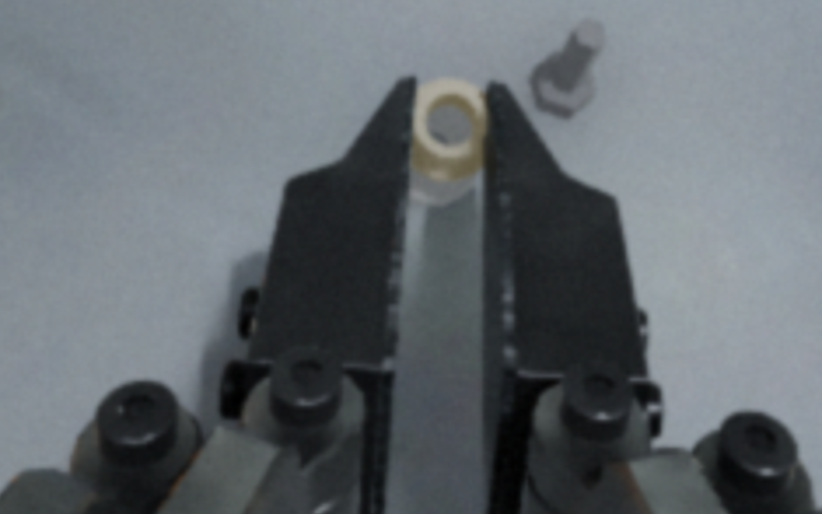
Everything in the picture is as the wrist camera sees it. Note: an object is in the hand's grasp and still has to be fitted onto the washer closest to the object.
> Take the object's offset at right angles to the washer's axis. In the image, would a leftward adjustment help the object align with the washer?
Yes
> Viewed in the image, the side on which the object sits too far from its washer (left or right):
Right
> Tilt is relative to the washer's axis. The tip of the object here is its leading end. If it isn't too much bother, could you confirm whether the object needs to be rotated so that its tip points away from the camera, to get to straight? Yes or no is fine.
No
